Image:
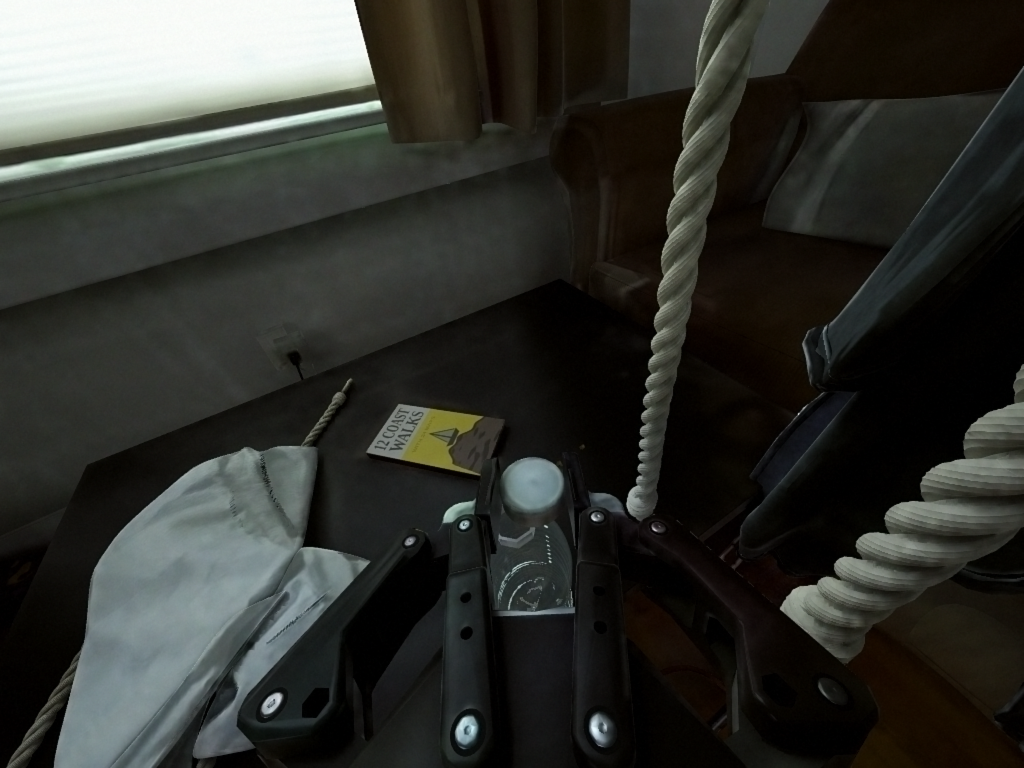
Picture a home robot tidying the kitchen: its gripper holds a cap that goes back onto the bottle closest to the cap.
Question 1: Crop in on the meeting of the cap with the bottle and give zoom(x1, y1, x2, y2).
zoom(460, 420, 640, 600)
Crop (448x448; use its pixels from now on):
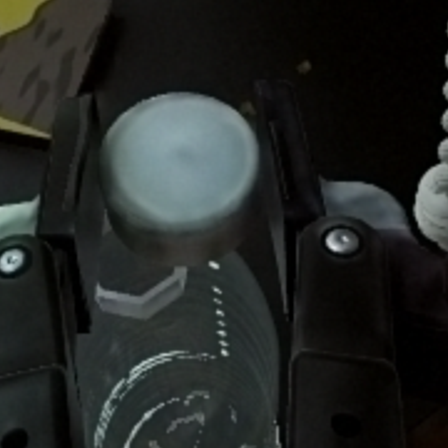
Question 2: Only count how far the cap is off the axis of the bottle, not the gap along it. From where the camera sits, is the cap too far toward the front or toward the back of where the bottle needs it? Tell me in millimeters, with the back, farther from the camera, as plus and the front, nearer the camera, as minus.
-5.4 mm
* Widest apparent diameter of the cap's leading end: 158 px
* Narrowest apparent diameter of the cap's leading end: 141 px
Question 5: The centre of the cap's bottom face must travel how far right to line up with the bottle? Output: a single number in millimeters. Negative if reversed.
-12.2
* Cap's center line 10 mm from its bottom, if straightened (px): (178, 164)
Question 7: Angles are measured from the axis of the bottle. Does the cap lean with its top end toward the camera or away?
away
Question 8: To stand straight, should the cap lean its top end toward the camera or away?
toward
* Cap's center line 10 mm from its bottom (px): (178, 161)
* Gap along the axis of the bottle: 28.2 mm
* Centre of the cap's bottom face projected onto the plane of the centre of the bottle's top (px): (193, 258)
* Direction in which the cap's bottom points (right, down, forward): [0.13, 0.77, 0.63]
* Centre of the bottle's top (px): (131, 246)
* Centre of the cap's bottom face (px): (183, 192)
